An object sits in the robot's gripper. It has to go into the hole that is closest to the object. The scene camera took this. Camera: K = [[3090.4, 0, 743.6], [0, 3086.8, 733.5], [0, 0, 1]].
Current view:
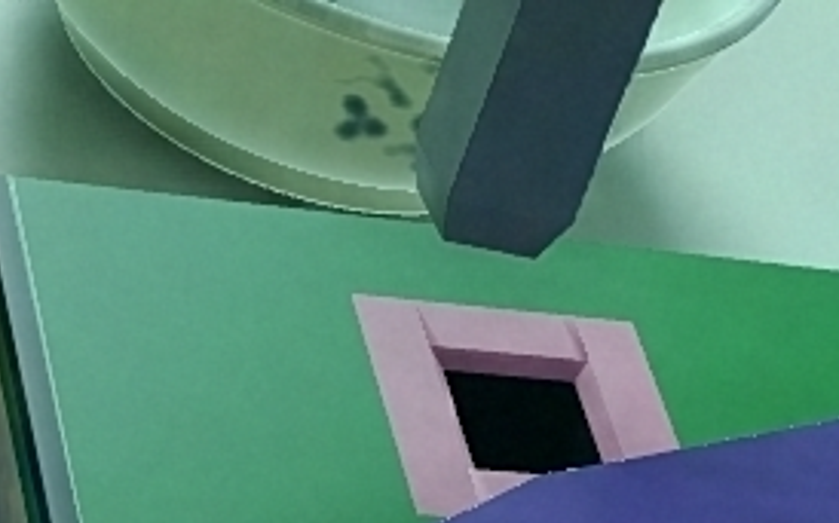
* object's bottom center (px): [475, 226]
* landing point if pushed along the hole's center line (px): [420, 365]
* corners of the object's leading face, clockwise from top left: [408, 187], [512, 209], [543, 266], [437, 244]
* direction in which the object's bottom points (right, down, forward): [-0.37, 0.78, 0.50]
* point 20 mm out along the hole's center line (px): [617, 214]
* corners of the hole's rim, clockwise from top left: [436, 350], [584, 364], [624, 476], [473, 464]
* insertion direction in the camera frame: [-0.36, 0.66, 0.66]
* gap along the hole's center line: 14 mm

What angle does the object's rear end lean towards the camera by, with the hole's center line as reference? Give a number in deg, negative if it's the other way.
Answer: -11.9
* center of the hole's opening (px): [530, 413]

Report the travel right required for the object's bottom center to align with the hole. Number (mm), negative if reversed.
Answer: 9

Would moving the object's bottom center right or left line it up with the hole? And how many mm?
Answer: 9 mm right
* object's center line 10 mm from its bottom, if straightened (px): [518, 119]
